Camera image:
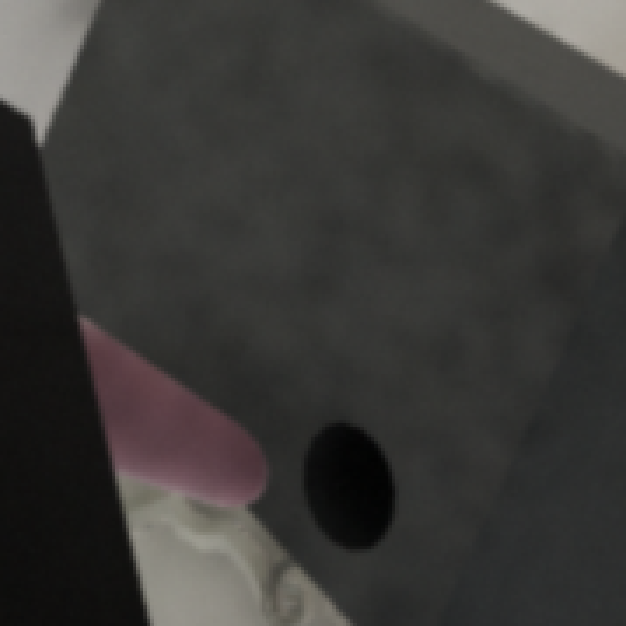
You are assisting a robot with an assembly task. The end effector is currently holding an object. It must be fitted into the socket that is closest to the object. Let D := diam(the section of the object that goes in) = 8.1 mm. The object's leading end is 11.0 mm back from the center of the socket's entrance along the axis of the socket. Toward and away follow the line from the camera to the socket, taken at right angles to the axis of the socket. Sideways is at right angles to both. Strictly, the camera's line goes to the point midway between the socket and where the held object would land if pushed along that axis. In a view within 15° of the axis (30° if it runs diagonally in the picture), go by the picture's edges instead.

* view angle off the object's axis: 31°
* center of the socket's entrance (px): (347, 485)
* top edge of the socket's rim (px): (341, 422)

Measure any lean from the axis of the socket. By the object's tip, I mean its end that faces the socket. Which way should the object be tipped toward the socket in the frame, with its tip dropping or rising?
rising
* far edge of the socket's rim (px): (303, 482)
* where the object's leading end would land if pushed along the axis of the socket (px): (350, 481)
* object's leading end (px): (246, 474)

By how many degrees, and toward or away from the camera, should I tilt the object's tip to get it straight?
15 degrees, toward the camera.
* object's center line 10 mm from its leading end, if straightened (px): (143, 467)
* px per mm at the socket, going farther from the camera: 10.4
